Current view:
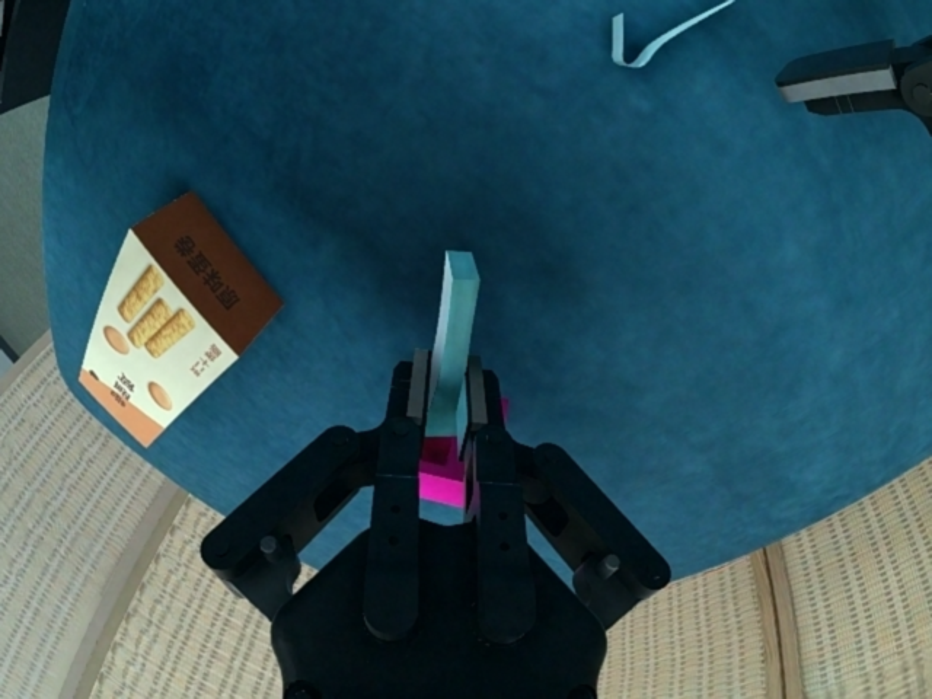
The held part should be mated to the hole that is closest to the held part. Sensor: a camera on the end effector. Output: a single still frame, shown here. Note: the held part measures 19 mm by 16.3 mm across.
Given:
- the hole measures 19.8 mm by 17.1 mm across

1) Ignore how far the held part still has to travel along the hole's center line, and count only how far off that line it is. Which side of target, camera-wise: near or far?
Near.
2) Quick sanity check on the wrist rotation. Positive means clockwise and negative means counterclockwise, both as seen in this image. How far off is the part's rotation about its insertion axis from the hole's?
-18°
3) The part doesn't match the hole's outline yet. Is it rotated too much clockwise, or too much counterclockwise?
It's rotated too much counterclockwise.
